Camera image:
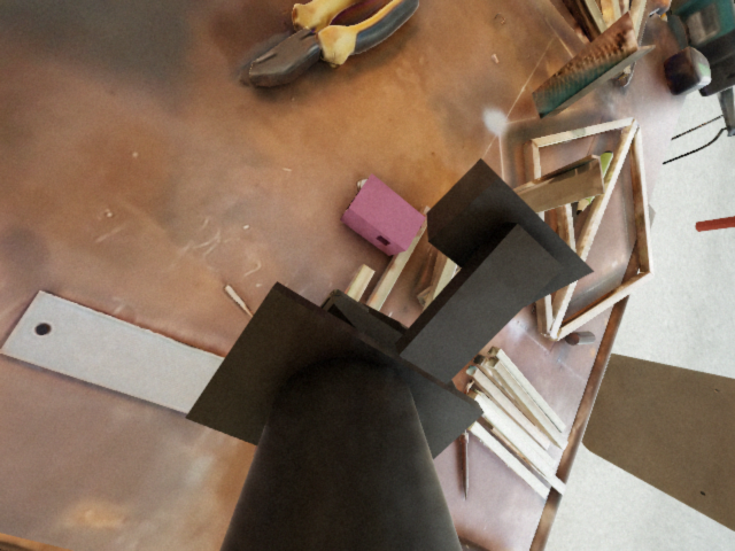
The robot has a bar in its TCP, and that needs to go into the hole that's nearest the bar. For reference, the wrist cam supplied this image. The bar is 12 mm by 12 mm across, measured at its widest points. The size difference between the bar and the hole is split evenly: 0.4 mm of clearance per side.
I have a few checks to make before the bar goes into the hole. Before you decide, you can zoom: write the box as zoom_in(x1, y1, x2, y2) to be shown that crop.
zoom_in(290, 210, 410, 330)
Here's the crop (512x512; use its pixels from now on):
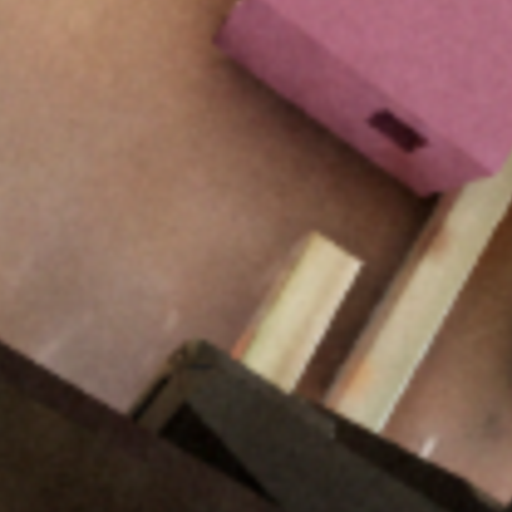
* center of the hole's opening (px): (396, 131)
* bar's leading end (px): (327, 253)
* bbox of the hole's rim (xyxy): [362, 107, 432, 153]
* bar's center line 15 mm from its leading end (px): (293, 314)
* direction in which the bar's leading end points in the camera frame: [0.46, -0.82, 0.33]
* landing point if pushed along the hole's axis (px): (402, 131)
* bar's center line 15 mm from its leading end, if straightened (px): (290, 315)
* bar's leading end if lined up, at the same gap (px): (322, 252)
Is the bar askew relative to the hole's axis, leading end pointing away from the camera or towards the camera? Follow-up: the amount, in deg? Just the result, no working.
8 degrees away
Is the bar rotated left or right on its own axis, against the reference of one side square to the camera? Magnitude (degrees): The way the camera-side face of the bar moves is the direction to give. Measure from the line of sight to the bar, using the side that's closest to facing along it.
Hard to tell from this view: somewhere between 7 degrees left and 33 degrees right. I'd look again from closer, or from another side.
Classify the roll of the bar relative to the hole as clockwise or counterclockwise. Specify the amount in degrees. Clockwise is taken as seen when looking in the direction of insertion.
Hard to tell from this view: somewhere between 13 degrees clockwise and 27 degrees counterclockwise. I'd look again from closer, or from another side.
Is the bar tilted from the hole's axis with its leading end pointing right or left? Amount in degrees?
2 degrees left
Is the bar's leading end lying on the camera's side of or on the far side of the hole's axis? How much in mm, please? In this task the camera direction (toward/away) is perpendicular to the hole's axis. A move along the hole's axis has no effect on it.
Can't tell exactly from this view: probably between 8.0 mm to the camera's side and 4.0 mm to the far side. A closer look or another angle would help.
